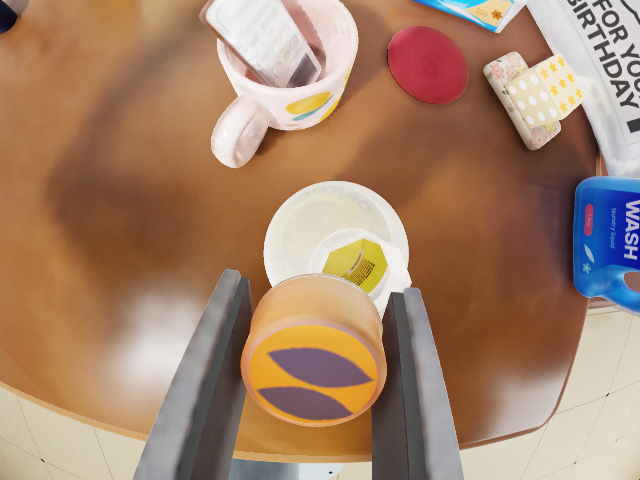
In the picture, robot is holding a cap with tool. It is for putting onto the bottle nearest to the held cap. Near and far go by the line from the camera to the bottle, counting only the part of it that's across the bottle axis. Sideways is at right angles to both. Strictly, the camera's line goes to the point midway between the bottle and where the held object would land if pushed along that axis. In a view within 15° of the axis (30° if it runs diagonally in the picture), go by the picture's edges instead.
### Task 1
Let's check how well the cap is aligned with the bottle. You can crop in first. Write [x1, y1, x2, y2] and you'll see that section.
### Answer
[120, 90, 480, 450]
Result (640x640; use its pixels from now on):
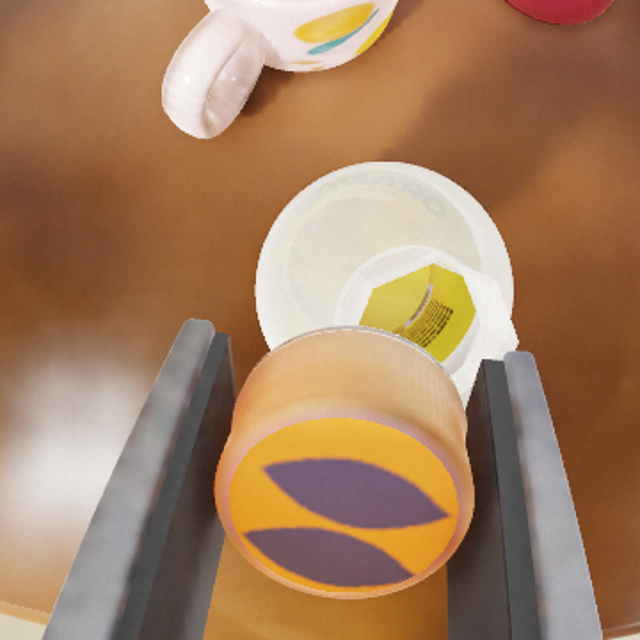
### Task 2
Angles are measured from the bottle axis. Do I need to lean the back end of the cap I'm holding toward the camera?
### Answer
Yes.
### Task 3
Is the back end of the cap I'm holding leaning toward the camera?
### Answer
No.
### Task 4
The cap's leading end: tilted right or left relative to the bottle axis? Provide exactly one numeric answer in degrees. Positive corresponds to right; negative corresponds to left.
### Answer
8
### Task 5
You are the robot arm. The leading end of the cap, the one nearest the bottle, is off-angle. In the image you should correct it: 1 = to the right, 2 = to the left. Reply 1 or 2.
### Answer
2
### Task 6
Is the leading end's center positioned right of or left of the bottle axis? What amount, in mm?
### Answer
left, 16 mm
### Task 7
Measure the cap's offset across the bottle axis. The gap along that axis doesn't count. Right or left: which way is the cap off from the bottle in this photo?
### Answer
It's off to the left.
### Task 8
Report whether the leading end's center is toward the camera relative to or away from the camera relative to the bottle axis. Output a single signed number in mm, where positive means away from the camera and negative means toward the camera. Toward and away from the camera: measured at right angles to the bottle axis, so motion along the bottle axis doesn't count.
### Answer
6
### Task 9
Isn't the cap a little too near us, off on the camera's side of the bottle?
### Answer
No
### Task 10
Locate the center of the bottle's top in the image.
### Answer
(431, 346)
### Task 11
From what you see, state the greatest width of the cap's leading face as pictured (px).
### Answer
228 px
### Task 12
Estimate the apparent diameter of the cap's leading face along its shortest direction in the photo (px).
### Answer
194 px
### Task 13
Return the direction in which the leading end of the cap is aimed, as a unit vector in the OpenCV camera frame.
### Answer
[0.04, -0.24, 0.97]
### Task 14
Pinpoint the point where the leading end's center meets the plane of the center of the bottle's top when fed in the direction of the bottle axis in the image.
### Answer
(347, 417)
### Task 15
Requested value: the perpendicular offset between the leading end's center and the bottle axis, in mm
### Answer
17 mm
